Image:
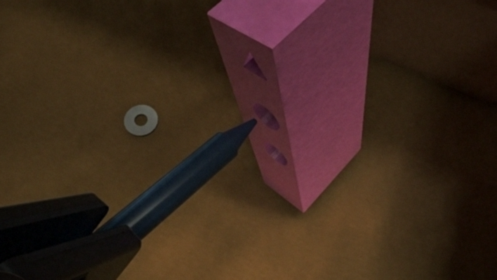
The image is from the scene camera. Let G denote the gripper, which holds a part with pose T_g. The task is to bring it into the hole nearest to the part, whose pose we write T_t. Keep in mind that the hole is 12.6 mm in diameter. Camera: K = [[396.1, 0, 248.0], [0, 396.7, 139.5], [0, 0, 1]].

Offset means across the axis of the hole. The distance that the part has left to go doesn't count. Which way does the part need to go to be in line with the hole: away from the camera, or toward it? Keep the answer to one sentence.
It needs to go away from the camera.
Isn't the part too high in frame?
Yes
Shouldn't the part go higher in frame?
No
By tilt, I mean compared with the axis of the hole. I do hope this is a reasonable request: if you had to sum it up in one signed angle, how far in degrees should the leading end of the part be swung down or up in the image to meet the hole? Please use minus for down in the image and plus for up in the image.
+3°
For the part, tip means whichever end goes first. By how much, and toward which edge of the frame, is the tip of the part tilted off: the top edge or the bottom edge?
3° toward the bottom edge
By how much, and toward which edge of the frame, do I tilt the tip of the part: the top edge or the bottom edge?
3° toward the top edge
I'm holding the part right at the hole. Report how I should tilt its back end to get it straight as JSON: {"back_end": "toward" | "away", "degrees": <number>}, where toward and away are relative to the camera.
{"back_end": "away", "degrees": 13}
